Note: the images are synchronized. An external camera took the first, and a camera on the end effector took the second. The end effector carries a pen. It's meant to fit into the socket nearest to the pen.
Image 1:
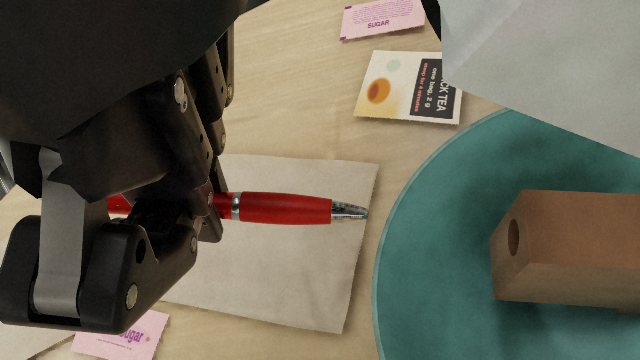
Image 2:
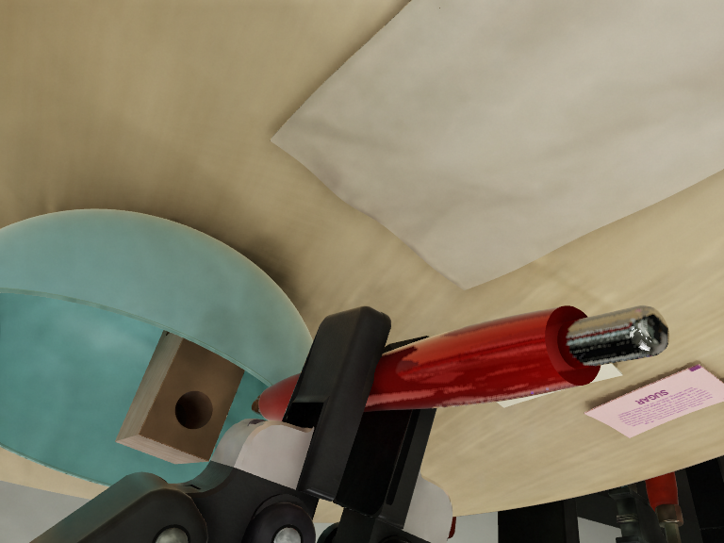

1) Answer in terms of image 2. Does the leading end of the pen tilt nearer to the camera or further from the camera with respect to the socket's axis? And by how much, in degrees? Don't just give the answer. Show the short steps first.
Leading end at (257,407)
50 mm back along its center line: (328,393)
If it were straight, that would be at (331,387)
The difference has a component of 4.8 px nearer to the camera
At about 3.63 px/mm, that's 4.8 / 3.63 = 1.3 mm
Its tail end leans asin(1.3 / 50) = 1° that way, so its leading end points further from the camera
So: 1 deg further

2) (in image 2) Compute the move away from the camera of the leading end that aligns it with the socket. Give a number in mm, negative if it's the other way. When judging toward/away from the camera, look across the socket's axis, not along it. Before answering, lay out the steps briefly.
Image 2: leading end at (257,407), socket at (194,409)
Image 1: leading end at (368,213), socket at (513,237)
Let g be the gap along the axis, d the offset away from image 2's camera, and s the offset downward in image 2
s ≈ 5.5 mm
In image 2 it looks 18.3 mm out along the axis: 0.27 g + 0.96 d - 0.04 s = 18.3
In image 1 it looks 54.7 mm out along the axis: 0.96 g + 0.24 d - 0.14 s = 54.7
Solving: g = 57.0 mm, d = 3.3 mm
So: -3.3

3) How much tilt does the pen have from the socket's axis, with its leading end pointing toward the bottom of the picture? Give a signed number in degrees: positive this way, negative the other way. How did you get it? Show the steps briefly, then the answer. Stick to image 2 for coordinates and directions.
Leading end at (257,407)
50 mm back along its center line: (328,393)
If it were straight, that would be at (331,387)
The difference has a component of 4.6 px toward the bottom of the picture
At about 4.16 px/mm, that's 4.6 / 4.16 = 1.1 mm
Its tail end leans asin(1.1 / 50) = 1° that way, so its leading end points toward the top of the picture
So: -1

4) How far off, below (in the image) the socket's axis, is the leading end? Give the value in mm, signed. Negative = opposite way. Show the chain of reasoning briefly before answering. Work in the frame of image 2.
Leading end at (257,407), socket at (194,409)
Gap along the axis ≈ 57.0 mm
Pushed straight in, it lands at (205,421)
Its miss has a component of 14.2 px toward the bottom of the picture
Scale that way ≈ 2.58 px/mm
Offset = 14.2 / 2.58 = 5.5 mm
So: 5.5
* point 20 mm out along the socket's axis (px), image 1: (461,234)
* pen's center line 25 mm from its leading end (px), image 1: (307,210)
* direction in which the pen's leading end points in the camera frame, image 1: [1.00, 0.05, -0.07]
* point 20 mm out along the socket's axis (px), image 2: (209,404)
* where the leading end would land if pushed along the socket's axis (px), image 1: (513,221)

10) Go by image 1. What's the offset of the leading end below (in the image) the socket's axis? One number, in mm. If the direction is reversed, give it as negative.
-6.2

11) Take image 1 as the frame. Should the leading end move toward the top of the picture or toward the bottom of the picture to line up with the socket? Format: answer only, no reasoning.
down
